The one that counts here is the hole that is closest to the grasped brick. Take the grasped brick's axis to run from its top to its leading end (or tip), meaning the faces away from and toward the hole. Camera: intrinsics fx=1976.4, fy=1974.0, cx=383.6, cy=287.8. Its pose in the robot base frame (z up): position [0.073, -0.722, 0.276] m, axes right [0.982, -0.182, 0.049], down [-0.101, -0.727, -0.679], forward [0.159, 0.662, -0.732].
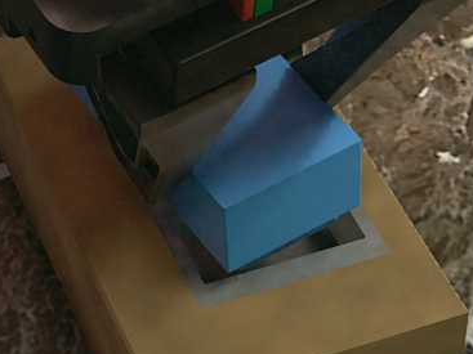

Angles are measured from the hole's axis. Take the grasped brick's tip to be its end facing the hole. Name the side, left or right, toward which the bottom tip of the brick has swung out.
right
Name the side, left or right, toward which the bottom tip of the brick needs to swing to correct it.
left
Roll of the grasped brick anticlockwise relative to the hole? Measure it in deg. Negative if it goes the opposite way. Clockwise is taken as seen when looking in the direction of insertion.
+11
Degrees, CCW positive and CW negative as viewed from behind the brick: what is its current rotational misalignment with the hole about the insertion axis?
11°
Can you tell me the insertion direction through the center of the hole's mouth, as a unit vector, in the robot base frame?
[0.00, 0.00, -1.00]
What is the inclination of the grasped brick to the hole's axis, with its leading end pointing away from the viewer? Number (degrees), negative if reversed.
+4
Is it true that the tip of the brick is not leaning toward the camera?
Yes
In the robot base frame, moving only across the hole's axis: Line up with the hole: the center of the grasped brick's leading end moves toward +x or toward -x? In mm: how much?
3 mm +x
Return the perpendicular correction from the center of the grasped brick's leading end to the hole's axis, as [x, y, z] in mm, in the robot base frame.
[3.3, 2.9, 0.0]
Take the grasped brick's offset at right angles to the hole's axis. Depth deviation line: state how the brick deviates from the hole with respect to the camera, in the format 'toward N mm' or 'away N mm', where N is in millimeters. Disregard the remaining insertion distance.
toward 3 mm
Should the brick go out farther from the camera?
Yes
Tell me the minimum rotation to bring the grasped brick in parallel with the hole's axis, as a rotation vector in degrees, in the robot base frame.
[-3, 3, 0]
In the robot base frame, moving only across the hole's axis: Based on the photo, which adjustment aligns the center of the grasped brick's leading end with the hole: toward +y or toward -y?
+y
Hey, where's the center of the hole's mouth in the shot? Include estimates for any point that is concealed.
(225, 153)
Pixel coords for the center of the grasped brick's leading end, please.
(210, 158)
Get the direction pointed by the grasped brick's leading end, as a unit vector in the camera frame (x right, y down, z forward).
[-0.02, 0.63, 0.78]
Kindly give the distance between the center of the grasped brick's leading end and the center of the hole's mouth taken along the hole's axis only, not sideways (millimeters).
2
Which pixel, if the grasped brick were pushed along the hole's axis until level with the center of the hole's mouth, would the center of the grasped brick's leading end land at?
(210, 164)
